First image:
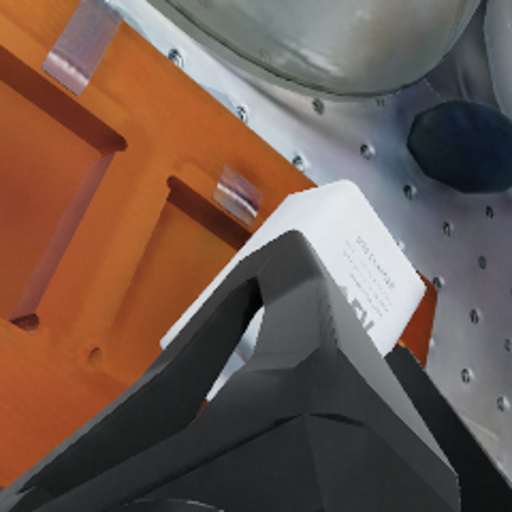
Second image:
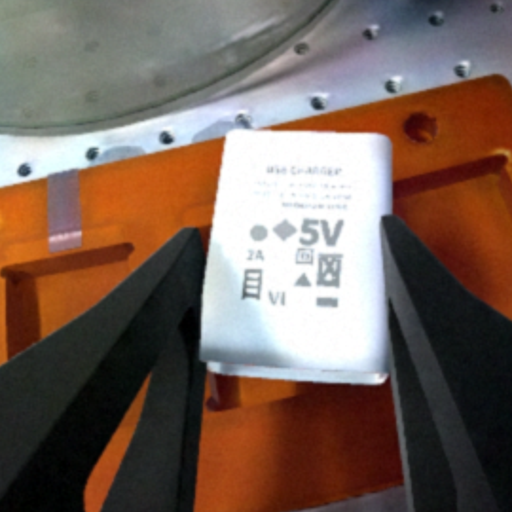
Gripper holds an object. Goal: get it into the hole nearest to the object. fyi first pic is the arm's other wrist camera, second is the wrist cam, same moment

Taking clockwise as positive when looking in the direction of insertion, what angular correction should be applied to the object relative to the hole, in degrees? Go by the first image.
-18°
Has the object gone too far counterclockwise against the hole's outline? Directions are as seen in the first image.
No
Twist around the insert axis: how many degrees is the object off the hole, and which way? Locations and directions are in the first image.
18°, clockwise
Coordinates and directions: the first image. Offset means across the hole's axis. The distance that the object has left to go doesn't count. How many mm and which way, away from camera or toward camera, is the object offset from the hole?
7 mm away from the camera.
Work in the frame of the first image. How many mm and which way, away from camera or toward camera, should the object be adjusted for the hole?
7 mm toward the camera.
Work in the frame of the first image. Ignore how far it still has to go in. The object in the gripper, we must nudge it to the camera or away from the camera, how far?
To the camera, 7 mm.
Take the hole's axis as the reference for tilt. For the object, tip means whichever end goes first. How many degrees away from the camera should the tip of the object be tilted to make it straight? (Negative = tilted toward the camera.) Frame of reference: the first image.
-5°
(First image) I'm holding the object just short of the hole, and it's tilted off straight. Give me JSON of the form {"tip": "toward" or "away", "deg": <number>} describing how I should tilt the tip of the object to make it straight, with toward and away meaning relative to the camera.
{"tip": "toward", "deg": 5}
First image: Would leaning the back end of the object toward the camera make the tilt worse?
Yes
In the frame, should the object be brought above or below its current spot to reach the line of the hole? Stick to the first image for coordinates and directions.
Above
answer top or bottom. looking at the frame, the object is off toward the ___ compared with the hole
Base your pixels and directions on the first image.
bottom
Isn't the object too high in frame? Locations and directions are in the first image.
No
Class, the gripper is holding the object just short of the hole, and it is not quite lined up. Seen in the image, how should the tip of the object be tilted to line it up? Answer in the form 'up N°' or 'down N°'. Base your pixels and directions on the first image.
down 4°
